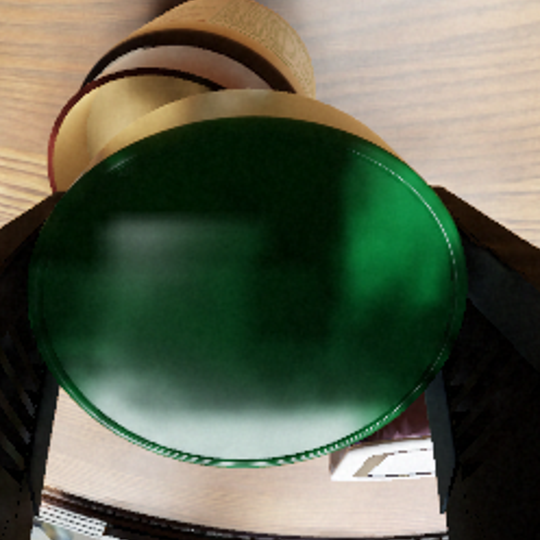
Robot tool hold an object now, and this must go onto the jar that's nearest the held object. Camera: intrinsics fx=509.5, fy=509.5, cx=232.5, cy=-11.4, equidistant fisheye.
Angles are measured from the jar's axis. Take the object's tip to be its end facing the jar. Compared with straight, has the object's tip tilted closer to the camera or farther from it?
Farther from the camera.
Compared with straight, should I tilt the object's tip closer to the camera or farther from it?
Closer to the camera.
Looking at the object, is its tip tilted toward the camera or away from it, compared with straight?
away
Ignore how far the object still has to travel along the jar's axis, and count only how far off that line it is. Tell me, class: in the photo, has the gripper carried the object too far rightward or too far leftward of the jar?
It has carried it too far rightward.
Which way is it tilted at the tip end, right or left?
left
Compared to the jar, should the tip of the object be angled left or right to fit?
Right.
